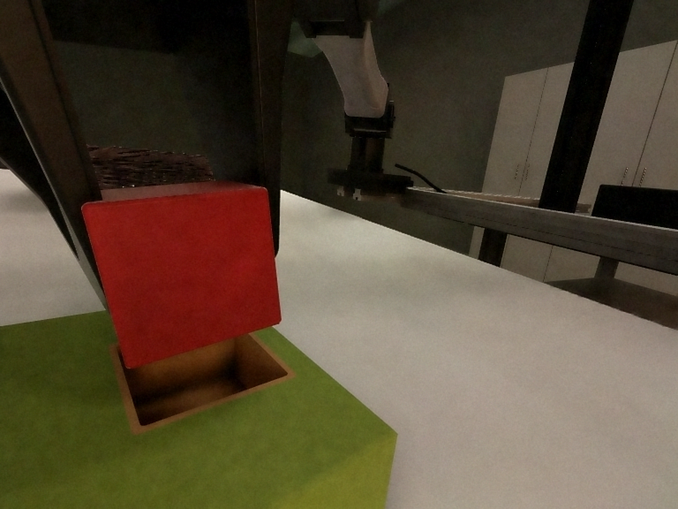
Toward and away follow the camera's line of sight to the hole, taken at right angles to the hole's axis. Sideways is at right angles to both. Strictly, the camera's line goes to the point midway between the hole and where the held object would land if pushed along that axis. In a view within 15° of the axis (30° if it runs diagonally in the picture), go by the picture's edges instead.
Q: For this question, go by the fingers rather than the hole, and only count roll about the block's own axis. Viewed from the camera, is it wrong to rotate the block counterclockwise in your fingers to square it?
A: No
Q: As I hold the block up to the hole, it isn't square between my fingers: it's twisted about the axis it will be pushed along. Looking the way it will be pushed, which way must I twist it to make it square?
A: Counterclockwise
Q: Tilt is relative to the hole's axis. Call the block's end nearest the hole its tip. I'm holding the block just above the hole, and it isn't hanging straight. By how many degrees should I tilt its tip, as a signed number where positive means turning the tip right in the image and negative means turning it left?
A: -8.8°
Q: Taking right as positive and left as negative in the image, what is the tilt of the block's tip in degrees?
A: 8.8°
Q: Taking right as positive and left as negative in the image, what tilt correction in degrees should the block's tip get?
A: -8.8°
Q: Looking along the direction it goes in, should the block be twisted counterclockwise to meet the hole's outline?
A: Yes.
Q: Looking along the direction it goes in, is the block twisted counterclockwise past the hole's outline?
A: No.
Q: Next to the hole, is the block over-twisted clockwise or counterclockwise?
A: clockwise
